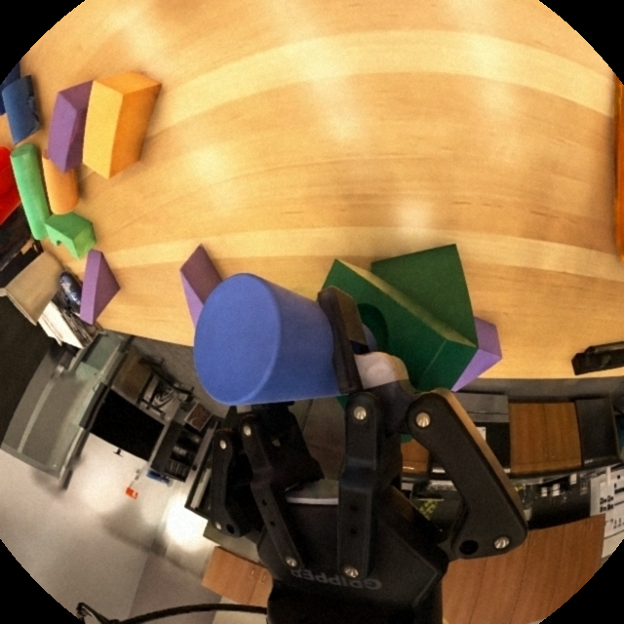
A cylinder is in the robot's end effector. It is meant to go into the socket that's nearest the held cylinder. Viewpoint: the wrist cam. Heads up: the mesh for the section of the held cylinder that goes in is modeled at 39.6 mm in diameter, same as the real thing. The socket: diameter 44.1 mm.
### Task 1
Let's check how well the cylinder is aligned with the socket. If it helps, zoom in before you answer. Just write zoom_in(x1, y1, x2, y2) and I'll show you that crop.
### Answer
zoom_in(160, 230, 470, 540)
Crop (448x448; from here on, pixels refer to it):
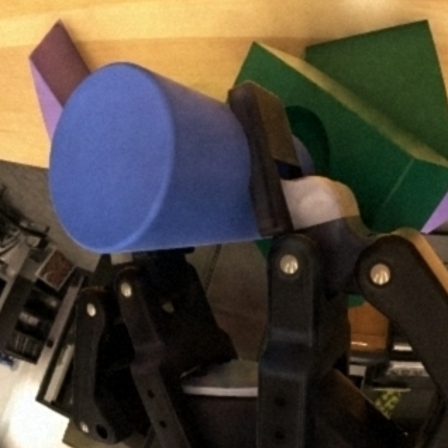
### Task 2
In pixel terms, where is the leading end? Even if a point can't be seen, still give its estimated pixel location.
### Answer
[264, 182]
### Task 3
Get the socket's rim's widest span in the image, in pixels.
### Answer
119
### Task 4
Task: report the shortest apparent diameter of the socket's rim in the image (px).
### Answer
77
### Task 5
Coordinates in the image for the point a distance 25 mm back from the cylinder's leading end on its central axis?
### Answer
[228, 175]
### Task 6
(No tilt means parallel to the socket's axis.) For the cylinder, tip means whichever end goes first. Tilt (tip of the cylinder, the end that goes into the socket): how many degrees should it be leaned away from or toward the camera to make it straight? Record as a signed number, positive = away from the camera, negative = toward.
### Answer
-25.4°
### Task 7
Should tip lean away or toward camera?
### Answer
toward
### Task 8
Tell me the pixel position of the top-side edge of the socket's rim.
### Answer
[294, 105]
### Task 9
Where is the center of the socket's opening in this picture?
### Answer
[286, 163]
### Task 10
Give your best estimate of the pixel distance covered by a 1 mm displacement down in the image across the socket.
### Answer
2.7
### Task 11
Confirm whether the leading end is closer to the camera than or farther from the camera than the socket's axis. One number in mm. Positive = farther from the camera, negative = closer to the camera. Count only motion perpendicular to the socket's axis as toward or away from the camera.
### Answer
0
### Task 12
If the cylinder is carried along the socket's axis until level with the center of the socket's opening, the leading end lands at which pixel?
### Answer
[283, 184]
